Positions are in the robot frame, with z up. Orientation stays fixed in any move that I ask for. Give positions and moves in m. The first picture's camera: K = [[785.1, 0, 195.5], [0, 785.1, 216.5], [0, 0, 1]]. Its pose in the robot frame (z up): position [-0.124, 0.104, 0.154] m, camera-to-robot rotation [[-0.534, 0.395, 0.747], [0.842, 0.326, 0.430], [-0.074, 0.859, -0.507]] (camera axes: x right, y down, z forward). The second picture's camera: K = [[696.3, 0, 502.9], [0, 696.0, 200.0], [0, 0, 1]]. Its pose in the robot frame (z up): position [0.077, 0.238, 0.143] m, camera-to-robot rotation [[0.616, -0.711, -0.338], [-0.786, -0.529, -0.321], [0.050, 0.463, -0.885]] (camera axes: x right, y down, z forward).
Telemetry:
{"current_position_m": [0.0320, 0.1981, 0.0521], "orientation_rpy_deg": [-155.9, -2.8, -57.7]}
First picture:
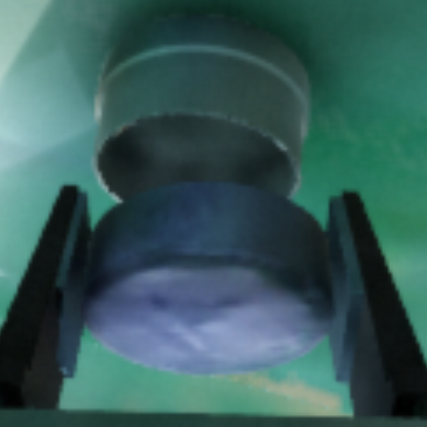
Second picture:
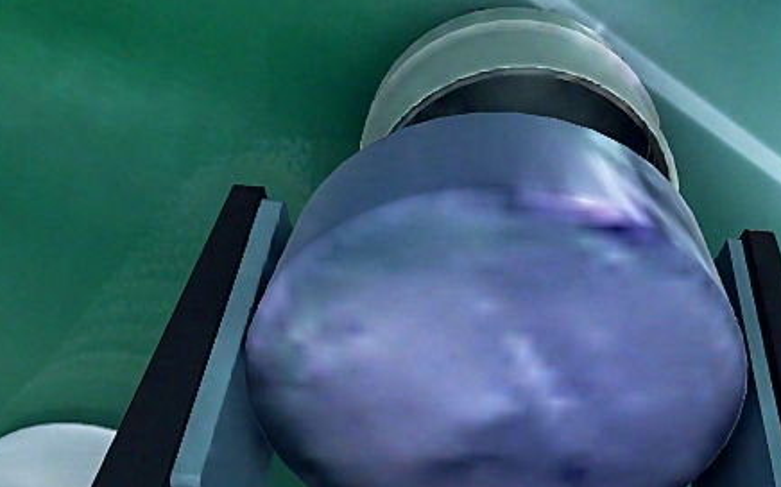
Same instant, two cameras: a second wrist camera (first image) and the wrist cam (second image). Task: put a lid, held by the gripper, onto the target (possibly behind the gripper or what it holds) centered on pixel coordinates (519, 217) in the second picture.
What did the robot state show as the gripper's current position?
[0.0320, 0.1981, 0.0521]
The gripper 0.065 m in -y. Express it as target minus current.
[0.0000, -0.0650, 0.0000]
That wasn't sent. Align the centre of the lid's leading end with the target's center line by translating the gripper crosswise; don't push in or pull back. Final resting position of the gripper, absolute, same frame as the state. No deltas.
[0.0354, 0.1943, 0.0521]
